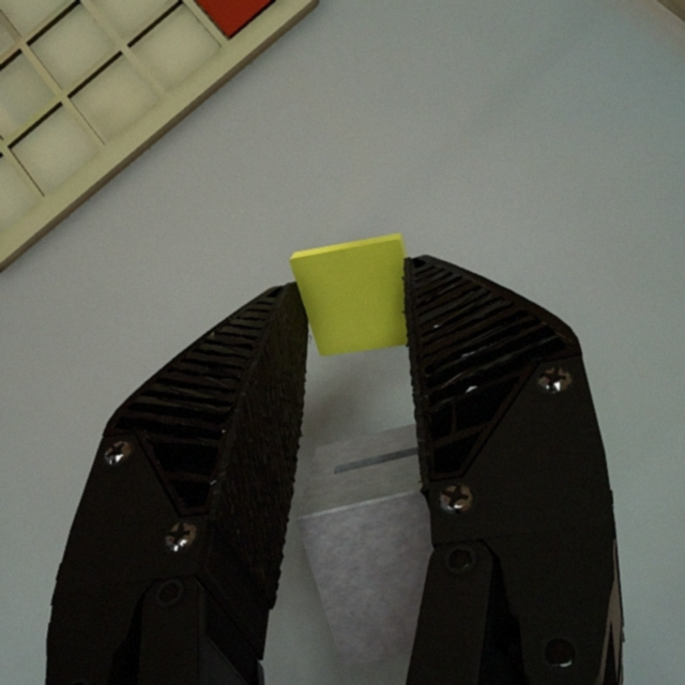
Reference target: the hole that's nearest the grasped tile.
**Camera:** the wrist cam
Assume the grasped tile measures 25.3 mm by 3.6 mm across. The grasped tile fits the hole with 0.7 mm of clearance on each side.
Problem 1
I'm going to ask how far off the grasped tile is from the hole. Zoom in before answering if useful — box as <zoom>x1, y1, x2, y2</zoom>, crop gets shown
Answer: <zoom>220, 190, 570, 540</zoom>
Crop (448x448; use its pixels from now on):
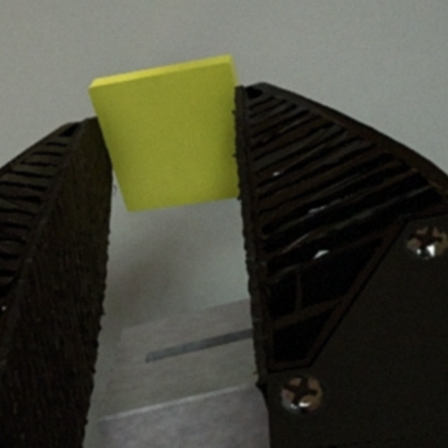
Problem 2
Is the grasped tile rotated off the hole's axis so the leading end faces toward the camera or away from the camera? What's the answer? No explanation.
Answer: Away
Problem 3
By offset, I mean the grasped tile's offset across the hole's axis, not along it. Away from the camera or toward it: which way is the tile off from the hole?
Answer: away
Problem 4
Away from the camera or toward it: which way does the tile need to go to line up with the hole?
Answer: toward
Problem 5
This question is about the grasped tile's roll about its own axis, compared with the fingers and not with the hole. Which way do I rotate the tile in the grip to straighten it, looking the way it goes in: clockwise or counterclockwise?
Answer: counterclockwise
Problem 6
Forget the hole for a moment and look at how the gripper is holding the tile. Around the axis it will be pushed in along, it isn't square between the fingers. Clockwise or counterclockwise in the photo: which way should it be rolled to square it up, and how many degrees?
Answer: counterclockwise, 5.4 degrees
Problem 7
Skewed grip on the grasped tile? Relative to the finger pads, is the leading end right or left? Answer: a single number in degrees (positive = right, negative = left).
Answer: 0.0
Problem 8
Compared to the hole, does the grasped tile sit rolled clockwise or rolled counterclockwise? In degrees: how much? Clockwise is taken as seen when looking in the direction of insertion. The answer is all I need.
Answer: 12.1° clockwise
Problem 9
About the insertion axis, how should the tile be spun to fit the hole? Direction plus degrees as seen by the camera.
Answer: CCW 12.1°
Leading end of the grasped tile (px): [194, 198]
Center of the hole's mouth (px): [215, 341]
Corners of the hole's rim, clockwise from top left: [146, 352], [284, 320], [286, 329], [145, 363]
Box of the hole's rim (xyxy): [145, 320, 286, 363]
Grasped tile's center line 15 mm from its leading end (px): [173, 125]
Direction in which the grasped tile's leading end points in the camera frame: [0.26, 0.86, 0.44]
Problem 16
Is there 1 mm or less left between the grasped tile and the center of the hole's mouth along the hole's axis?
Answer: No
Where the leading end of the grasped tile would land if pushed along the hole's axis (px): [231, 331]
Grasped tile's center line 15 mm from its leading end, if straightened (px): [172, 119]
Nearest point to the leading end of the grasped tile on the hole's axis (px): [177, 206]
